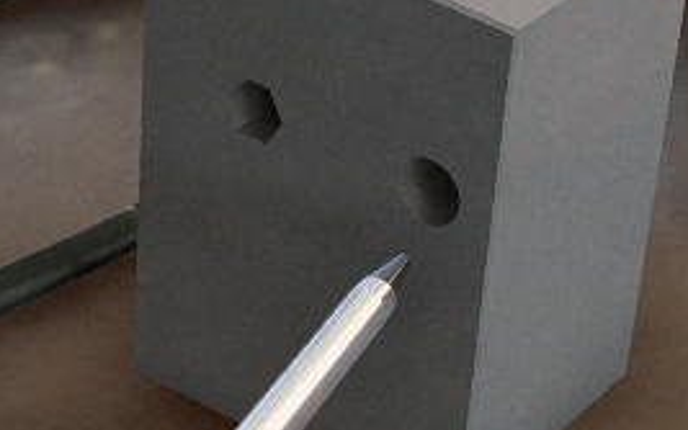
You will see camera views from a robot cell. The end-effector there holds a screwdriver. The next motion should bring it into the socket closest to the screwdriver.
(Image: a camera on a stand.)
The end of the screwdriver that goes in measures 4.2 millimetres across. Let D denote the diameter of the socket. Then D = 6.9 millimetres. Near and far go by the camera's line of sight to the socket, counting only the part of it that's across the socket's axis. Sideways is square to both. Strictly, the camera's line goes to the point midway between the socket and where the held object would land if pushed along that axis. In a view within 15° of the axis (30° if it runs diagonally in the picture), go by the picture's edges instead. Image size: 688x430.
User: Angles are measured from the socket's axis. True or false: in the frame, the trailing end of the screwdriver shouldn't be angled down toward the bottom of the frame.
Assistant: True

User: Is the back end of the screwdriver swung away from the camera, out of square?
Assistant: No

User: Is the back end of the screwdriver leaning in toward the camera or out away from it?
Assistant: toward

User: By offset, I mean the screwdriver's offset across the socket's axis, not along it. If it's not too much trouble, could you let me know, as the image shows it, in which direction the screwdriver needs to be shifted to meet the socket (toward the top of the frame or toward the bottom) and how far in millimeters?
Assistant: Toward the top of the frame, 3.7 mm

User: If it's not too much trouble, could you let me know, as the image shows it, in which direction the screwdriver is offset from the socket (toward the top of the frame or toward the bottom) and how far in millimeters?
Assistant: Toward the bottom of the frame, 3.7 mm

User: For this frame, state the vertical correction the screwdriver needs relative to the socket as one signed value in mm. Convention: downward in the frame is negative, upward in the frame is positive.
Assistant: +3.7 mm

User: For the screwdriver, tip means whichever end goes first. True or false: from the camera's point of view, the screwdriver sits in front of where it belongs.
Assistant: False
